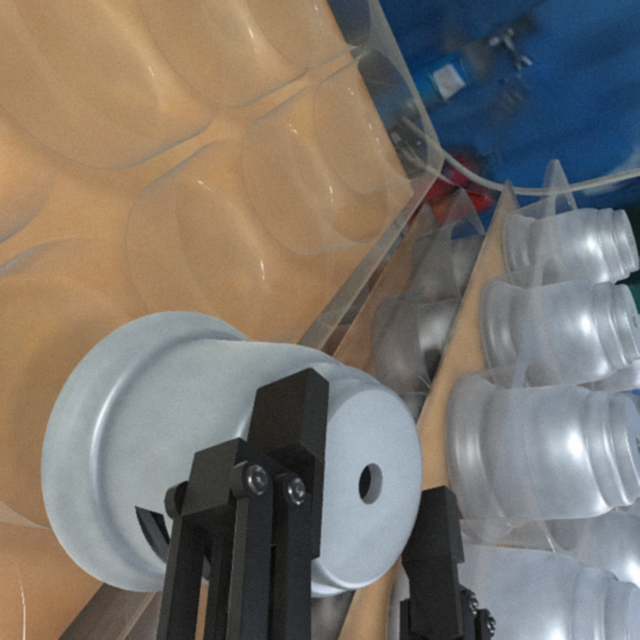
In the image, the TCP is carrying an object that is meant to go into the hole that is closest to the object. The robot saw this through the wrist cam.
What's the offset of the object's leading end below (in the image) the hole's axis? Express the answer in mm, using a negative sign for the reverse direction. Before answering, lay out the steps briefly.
Leading end at [178, 445], hole at [115, 377]
Gap along the axis ≈ 12.5 mm
Pushed straight in, it lands at [156, 447]
Its miss has a component of 76.0 px down in the image
Scale that way ≈ 2.88 px/mm
Offset = 76.0 / 2.88 = 26.4 mm
Answer: 26.4

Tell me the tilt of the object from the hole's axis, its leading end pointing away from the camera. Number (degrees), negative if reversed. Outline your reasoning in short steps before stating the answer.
Leading end at [178, 445]
50 mm back along its center line: [280, 465]
If it were straight, that would be at [288, 432]
The difference has a component of 11.2 px closer to the camera
At about 2.37 px/mm, that's 11.2 / 2.37 = 4.7 mm
Its rear end leans asin(4.7 / 50) = 5° that way, so its leading end points farther from the camera
Answer: 5

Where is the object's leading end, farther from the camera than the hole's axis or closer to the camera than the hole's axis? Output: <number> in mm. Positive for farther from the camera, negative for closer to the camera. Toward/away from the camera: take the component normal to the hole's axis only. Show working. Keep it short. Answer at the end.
Leading end at [178, 445], hole at [115, 377]
Gap along the axis ≈ 12.5 mm
Pushed straight in, it lands at [156, 447]
Its miss has a component of 30.6 px farther from the camera
Scale that way ≈ 2.5 px/mm
Offset = 30.6 / 2.5 = 12.2 mm
Answer: 12.2
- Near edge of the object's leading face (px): [38, 476]
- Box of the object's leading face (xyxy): [38, 311, 276, 589]
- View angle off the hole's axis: 33 degrees
